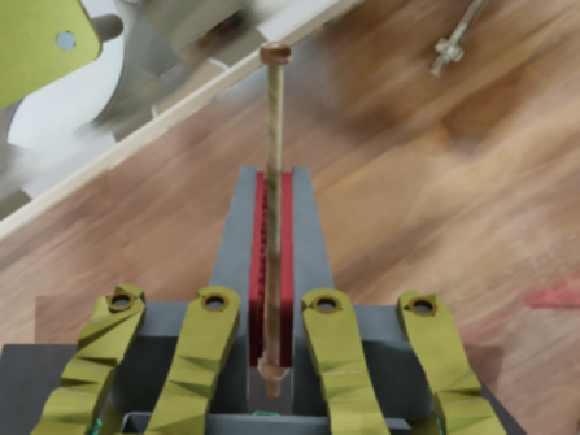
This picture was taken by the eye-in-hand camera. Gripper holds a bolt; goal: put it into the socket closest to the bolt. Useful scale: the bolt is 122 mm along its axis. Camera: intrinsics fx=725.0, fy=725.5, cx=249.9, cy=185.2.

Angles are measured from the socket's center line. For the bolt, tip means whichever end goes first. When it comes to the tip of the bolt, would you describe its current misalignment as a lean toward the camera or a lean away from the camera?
Away
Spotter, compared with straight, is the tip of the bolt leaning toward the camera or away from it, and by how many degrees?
Away from the camera, 12°
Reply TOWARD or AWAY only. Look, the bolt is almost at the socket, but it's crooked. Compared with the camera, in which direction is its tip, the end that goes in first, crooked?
AWAY
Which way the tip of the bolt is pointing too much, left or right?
It points too much to the right.
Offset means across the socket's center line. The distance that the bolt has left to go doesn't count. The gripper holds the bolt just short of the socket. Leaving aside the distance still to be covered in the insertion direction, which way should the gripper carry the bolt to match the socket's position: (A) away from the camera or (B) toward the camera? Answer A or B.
A
